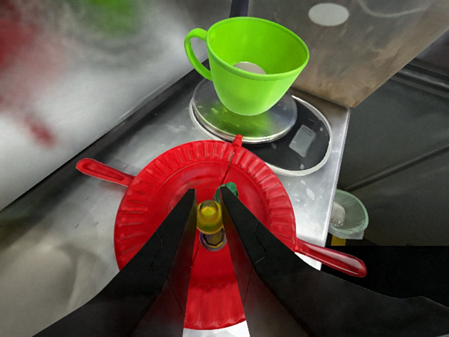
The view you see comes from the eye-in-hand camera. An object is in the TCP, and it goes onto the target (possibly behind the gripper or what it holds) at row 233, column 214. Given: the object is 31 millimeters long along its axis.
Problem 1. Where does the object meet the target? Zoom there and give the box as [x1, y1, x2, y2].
[150, 180, 250, 280]
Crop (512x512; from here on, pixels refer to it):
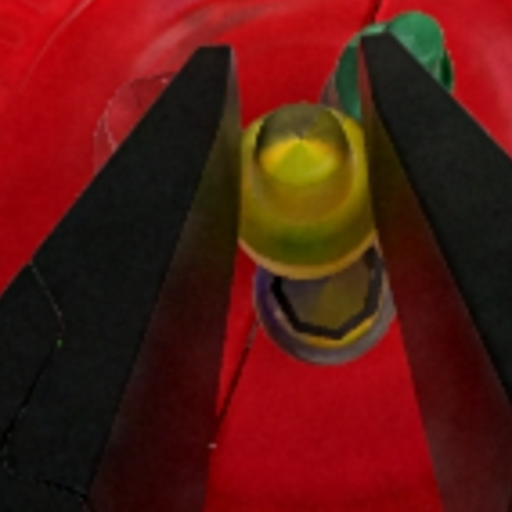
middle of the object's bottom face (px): (307, 201)
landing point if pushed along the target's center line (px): (307, 209)
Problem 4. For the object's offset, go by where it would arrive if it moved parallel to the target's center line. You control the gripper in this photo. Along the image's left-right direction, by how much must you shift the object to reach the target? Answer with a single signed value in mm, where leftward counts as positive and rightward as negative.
-3.5 mm
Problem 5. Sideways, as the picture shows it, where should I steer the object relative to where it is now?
Further right
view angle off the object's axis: 10.9 degrees
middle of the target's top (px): (328, 276)
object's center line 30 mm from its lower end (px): (301, 145)
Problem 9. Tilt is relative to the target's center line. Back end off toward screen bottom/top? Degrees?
Toward screen top, 2.1°
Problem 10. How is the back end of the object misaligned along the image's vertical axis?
Tilted up
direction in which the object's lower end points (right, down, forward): [-0.07, 0.50, 0.86]
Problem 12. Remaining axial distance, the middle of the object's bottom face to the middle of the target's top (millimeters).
Unclear from nearly end-on: about 4 to 17 mm. A look from the side would settle it.
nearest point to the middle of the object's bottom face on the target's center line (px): (330, 272)
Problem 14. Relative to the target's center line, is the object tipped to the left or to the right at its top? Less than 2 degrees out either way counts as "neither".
neither
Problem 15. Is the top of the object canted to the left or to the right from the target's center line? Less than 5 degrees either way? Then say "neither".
neither
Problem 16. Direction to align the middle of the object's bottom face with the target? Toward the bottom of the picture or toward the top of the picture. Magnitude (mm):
down, 9.3 mm
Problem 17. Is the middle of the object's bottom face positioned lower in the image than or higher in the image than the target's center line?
higher
